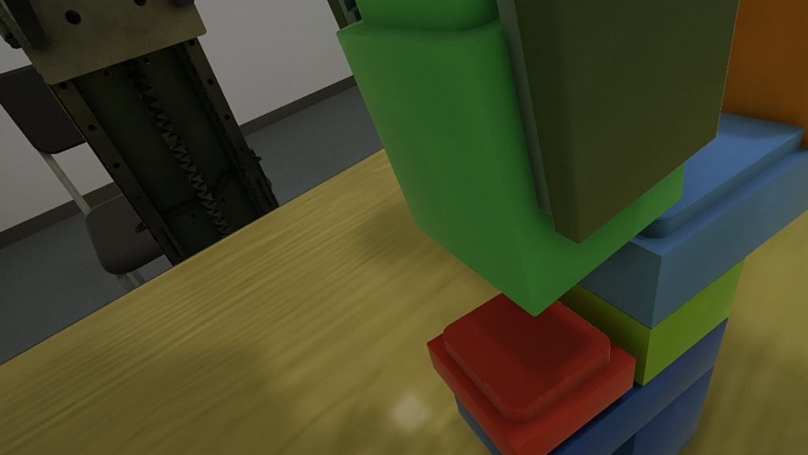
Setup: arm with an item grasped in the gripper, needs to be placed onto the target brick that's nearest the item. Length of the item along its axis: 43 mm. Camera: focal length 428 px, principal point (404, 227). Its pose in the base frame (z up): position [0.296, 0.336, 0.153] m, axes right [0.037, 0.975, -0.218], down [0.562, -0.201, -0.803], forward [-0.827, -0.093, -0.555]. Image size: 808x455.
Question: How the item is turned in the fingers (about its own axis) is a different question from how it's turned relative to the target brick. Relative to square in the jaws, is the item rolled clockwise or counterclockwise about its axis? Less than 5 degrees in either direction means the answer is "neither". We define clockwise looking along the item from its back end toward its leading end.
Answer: neither

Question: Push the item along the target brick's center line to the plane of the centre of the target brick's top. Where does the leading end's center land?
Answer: (541, 328)

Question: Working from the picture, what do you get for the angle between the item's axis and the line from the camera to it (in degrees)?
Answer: 50

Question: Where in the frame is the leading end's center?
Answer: (535, 214)

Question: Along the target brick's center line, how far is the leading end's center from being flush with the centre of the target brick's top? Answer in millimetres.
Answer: 30.3 mm

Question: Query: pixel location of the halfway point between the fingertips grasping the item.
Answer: (517, 136)

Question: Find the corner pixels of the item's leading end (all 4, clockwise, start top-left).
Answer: (417, 228), (535, 147), (683, 197), (535, 318)

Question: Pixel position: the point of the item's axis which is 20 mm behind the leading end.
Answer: (515, 114)

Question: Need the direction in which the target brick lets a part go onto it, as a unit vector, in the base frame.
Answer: [0.00, 0.00, -1.00]

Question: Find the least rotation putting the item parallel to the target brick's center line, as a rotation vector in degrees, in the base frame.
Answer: [-7, -3, 0]

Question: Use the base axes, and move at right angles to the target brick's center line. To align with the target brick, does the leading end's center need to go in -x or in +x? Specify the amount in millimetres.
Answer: 1.0 mm +x

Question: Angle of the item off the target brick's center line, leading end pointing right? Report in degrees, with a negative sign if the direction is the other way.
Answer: 6

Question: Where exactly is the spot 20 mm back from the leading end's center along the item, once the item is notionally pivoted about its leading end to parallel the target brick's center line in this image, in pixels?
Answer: (528, 107)

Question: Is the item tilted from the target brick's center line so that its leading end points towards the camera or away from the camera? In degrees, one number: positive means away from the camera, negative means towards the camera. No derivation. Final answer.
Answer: 5

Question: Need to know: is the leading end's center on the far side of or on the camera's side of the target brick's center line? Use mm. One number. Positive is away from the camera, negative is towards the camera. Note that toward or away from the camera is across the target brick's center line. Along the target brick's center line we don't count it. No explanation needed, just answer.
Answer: 1.9

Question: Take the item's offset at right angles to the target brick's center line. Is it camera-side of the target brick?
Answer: No.

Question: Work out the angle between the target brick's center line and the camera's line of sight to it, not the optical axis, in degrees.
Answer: 40

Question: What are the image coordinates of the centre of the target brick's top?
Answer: (521, 336)
